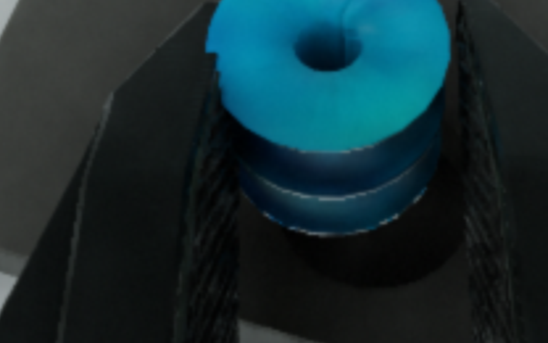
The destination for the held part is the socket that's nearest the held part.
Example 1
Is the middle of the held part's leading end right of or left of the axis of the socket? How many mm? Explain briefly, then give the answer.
Bottom at [334, 136], socket at [375, 187]
Gap along the axis ≈ 10.9 mm
Pushed straight in, it lands at [337, 173]
Its miss has a component of 37.5 px left
Scale that way ≈ 9.55 px/mm
Offset = 37.5 / 9.55 = 3.9 mm
Final answer: left, 3.9 mm
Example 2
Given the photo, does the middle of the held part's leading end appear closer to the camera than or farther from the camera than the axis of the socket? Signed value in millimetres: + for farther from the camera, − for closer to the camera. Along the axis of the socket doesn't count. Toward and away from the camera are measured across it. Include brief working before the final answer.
Bottom at [334, 136], socket at [375, 187]
Gap along the axis ≈ 10.9 mm
Pushed straight in, it lands at [337, 173]
Its miss has a component of 14.8 px farther from the camera
Scale that way ≈ 9.14 px/mm
Offset = 14.8 / 9.14 = 1.6 mm
Final answer: 1.6
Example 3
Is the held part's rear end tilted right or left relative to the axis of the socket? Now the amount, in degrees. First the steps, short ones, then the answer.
Bottom at [334, 136]
10 mm back along its center line: [330, 81]
If it were straight, that would be at [331, 96]
The difference has a component of 0.0 px right
At about 11.31 px/mm, that's 0.0 / 11.31 = 0.0 mm
Its rear end leans asin(0.0 / 10) = 0° that way
Final answer: 0 degrees
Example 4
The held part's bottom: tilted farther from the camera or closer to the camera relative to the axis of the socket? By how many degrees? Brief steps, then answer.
If it were straight, the held part would be seen about 21° from end-on
It's seen about 29° from end-on
Its rear end leans 29 - 21 = 8° farther from the camera, so its bottom points closer to the camera
Final answer: closer, 8 degrees
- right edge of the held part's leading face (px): [441, 132]
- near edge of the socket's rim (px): [380, 289]
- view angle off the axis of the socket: 18 degrees
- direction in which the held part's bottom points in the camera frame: [0.00, 0.57, 0.82]
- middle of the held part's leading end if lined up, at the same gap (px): [376, 151]
